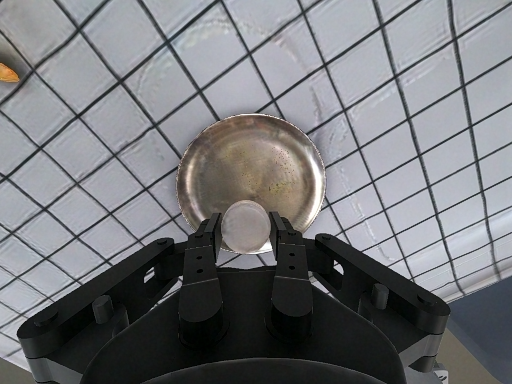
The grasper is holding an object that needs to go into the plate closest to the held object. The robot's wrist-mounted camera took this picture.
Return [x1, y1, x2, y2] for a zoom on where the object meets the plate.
[110, 90, 380, 360]
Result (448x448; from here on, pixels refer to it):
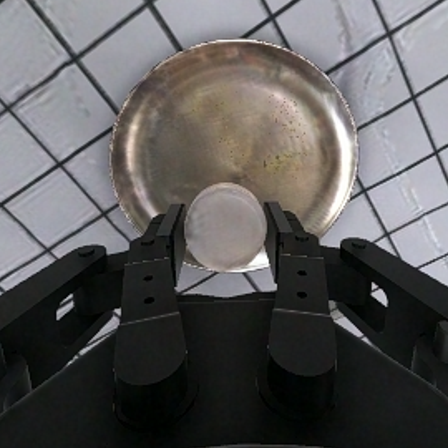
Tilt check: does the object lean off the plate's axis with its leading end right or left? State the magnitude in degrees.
0.8° left
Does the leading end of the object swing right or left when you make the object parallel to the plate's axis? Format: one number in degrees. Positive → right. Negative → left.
0.8
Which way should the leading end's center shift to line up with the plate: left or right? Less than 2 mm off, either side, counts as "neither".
right
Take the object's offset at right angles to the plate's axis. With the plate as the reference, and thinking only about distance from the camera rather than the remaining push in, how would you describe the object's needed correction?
Closer to the camera
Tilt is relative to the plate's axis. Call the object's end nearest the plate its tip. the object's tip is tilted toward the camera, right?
no
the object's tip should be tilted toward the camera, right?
yes
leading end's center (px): (225, 220)
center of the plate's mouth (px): (238, 172)
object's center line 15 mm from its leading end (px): (225, 229)
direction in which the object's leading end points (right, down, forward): [-0.05, -0.10, 0.99]
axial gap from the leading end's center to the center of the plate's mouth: 24 mm
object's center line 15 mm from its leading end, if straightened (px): (225, 237)
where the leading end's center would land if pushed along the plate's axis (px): (225, 199)
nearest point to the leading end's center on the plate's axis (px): (240, 190)
